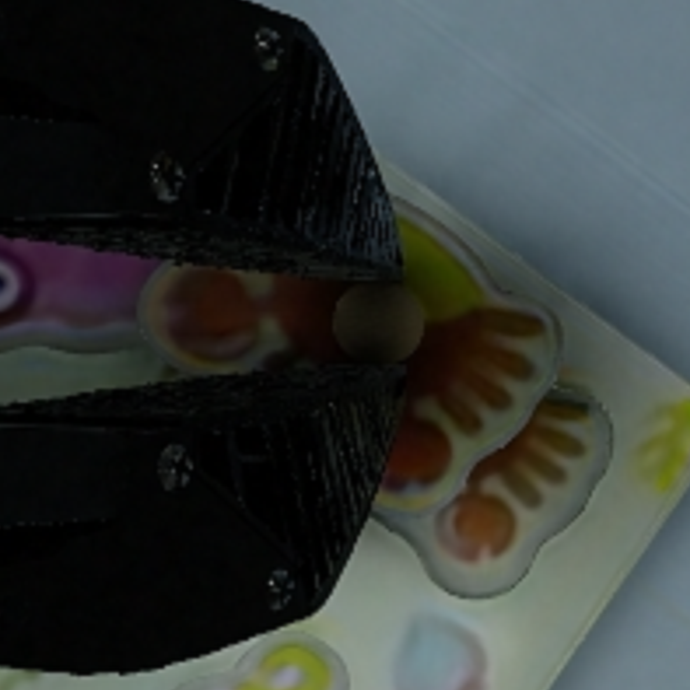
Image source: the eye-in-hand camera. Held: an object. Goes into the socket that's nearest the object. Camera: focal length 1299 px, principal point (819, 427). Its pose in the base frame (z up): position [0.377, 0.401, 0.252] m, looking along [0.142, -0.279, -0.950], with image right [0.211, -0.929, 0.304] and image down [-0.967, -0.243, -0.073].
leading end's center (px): (360, 329)
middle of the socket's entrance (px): (433, 430)
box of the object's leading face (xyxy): [139, 128, 559, 514]
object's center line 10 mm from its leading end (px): (363, 330)
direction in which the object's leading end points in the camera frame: [-0.37, -0.09, 0.93]

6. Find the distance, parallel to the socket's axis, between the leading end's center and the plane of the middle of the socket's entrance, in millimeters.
Unclear when looking along the axis: probably 4 to 29 mm. A side view would settle it.
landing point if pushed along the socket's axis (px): (365, 349)
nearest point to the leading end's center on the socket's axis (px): (437, 419)

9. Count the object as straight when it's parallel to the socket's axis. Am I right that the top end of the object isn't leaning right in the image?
No

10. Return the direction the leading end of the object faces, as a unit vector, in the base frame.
[0.14, 0.11, -0.98]

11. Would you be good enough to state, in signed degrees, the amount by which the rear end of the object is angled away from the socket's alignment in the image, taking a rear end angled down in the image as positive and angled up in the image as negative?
+9°

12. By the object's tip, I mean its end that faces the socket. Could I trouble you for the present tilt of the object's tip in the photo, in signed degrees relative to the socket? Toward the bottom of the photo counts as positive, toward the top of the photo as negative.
-9°

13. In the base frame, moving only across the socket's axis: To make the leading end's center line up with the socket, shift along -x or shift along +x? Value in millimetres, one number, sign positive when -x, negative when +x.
11.2

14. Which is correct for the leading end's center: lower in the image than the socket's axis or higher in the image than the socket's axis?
higher

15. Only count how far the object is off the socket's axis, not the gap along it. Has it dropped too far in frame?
No

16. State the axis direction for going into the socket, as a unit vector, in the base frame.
[0.00, 0.00, -1.00]

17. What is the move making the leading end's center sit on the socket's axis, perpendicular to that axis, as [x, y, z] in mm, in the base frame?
[-11.2, -15.0, 0.0]
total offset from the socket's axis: 18.7 mm
